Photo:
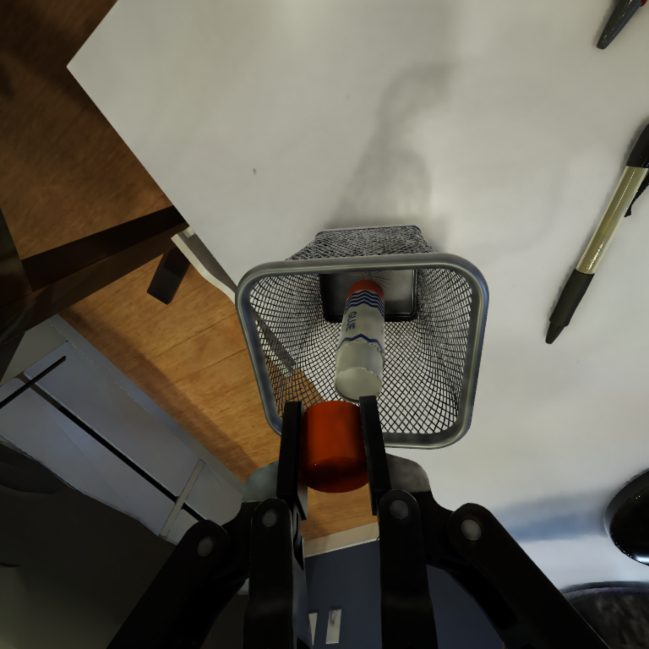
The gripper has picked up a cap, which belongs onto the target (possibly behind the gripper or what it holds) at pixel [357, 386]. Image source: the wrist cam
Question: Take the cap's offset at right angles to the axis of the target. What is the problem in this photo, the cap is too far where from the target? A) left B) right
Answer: A

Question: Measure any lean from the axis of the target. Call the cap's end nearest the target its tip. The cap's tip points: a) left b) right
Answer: a

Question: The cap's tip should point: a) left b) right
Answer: b

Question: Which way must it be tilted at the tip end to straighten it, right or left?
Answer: right

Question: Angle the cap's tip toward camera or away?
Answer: away

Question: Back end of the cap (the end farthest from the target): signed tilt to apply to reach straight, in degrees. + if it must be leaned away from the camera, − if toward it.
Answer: -7.9°

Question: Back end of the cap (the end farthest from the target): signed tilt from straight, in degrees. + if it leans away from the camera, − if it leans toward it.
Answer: 7.9°

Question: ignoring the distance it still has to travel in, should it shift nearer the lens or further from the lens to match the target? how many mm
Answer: further from the lens, 1.3 mm

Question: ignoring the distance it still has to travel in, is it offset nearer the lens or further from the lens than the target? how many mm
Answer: nearer the lens, 1.3 mm
